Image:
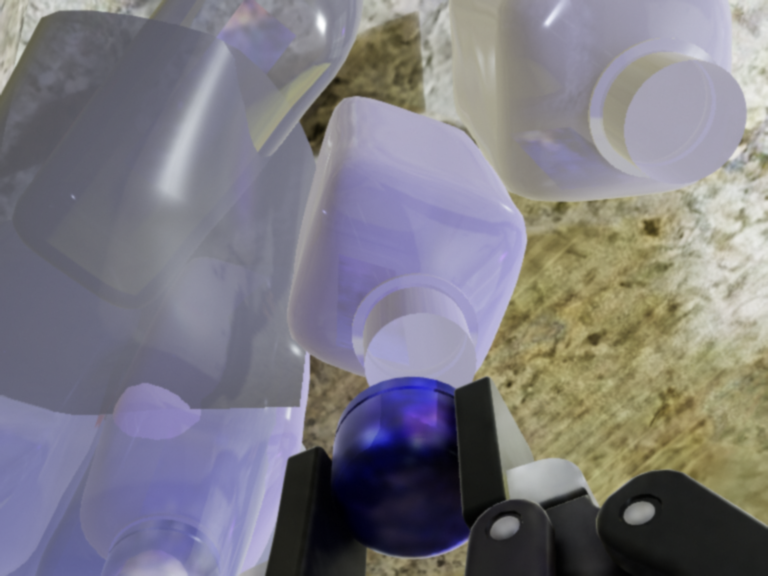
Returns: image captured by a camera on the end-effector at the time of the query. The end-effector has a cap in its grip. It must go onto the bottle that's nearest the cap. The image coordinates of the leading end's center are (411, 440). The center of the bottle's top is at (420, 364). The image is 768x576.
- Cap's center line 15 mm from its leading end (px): (411, 489)
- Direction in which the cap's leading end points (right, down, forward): [0.02, -0.45, 0.89]
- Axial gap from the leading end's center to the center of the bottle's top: 28 mm
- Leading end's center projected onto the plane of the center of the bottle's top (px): (403, 376)
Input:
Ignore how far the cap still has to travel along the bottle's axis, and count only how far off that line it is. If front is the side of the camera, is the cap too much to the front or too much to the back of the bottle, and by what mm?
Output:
Too much to the back, 2 mm.
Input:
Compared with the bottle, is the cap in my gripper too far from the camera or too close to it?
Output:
It's too far from the camera.
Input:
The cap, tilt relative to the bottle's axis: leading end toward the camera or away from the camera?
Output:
Toward
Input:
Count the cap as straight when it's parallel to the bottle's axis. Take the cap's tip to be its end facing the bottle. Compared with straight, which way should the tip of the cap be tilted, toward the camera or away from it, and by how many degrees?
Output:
Away from the camera, 4.5°
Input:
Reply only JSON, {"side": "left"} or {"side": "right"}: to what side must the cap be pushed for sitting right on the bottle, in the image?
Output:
{"side": "right"}
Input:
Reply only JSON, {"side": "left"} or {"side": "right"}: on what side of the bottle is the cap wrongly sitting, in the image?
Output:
{"side": "left"}
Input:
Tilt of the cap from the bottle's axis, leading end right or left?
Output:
Right
